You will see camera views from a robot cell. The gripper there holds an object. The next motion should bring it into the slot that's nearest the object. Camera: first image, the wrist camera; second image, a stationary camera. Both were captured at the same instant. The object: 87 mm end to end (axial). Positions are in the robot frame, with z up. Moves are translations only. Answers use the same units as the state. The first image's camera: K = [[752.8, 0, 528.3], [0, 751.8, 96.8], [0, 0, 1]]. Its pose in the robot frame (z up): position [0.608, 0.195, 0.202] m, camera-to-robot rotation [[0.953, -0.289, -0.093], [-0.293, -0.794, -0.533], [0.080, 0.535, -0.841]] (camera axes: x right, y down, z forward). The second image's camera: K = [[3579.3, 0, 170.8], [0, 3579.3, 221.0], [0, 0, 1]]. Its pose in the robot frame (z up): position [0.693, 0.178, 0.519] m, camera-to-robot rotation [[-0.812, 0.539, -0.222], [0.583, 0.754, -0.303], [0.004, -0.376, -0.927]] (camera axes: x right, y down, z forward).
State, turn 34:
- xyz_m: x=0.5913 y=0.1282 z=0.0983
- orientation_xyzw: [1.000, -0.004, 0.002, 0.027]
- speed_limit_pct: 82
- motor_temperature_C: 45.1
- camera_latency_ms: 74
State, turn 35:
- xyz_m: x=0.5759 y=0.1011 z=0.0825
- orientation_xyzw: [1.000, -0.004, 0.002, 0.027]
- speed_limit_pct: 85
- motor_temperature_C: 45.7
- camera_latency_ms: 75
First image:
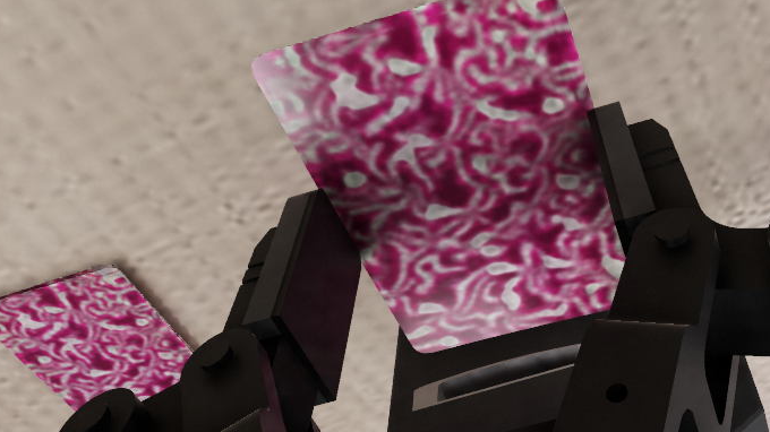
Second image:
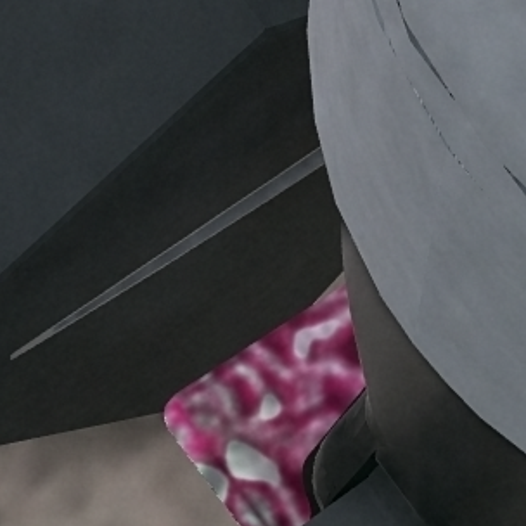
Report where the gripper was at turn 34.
x=0.5913 y=0.1282 z=0.0983
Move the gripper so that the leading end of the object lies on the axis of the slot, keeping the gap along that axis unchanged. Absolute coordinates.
x=0.5769 y=0.1011 z=0.0788
